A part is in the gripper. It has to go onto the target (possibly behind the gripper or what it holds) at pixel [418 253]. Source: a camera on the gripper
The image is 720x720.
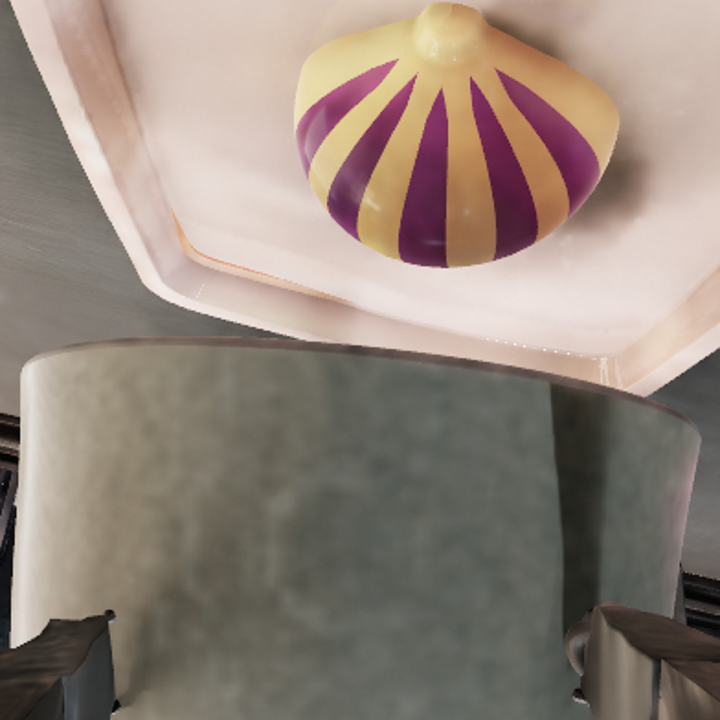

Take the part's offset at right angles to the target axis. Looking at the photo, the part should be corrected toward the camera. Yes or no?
Yes
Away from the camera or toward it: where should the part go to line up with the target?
Toward it
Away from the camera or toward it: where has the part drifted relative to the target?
Away from it
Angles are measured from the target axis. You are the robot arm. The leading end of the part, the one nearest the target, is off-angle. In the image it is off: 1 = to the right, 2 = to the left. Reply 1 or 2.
2
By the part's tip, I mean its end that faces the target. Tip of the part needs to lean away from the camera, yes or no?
Yes
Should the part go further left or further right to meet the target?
right
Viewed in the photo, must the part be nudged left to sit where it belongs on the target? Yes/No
No
